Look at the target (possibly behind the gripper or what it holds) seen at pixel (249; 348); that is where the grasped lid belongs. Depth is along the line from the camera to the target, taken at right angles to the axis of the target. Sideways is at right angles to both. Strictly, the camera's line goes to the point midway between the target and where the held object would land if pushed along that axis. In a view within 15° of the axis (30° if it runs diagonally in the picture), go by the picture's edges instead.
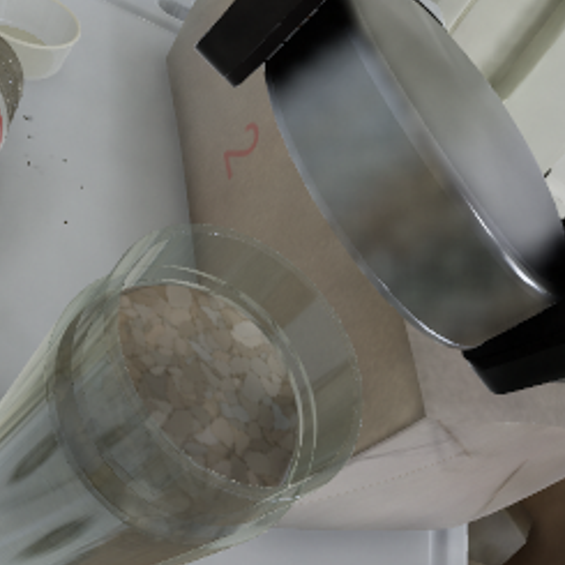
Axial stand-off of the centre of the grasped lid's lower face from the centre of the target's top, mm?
22 mm
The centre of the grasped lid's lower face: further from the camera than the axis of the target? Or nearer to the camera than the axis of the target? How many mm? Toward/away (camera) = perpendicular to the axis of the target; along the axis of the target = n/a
Further, 16 mm
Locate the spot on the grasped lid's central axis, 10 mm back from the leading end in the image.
x=457, y=129
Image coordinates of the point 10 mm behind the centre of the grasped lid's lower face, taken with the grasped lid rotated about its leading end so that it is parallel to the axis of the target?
x=446, y=117
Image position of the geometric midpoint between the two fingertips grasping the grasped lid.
x=374, y=185
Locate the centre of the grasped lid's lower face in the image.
x=395, y=176
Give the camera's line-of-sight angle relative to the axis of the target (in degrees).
47 degrees
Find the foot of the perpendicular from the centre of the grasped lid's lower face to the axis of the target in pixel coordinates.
x=366, y=239
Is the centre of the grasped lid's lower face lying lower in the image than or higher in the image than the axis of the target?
Higher
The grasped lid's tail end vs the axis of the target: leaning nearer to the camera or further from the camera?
Further
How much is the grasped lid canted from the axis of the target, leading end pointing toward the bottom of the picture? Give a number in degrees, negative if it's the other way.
-10
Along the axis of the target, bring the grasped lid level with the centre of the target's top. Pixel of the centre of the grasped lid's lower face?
x=294, y=280
